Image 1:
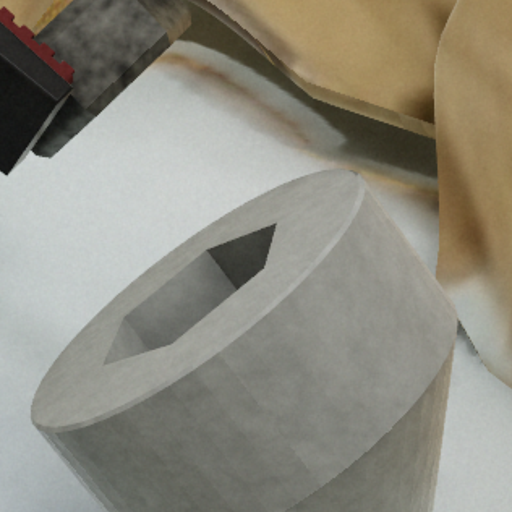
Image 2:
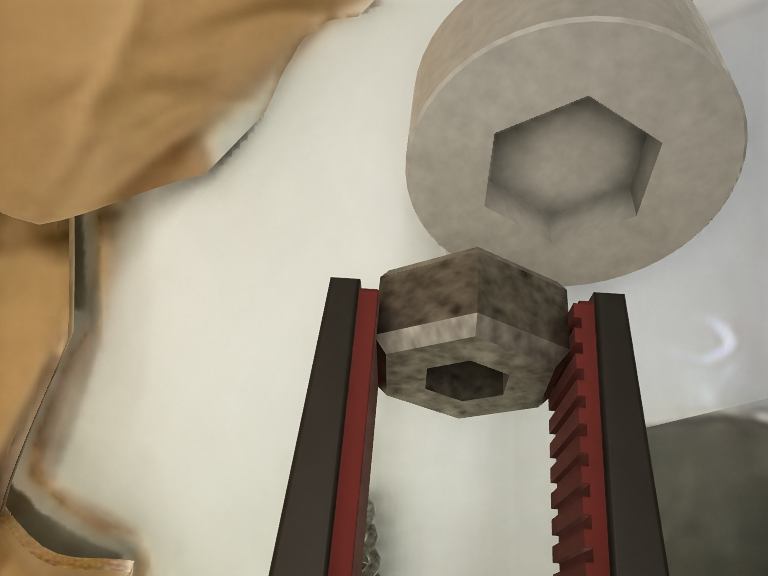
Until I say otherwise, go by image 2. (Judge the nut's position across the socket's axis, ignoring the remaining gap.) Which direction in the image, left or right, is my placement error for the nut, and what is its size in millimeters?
Left, 19.5 mm

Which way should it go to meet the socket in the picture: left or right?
Right

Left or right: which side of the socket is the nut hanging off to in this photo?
left

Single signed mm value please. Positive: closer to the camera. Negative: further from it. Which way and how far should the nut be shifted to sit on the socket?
2.1

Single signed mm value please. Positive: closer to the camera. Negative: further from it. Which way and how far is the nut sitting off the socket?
-2.1

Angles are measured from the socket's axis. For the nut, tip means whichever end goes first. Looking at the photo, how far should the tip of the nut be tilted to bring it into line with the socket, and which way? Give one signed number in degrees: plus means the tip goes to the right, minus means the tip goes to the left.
-2°

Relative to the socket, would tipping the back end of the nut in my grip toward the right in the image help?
Yes

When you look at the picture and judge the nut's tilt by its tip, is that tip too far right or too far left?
The tip is too far right.

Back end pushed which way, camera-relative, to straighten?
Toward the camera.
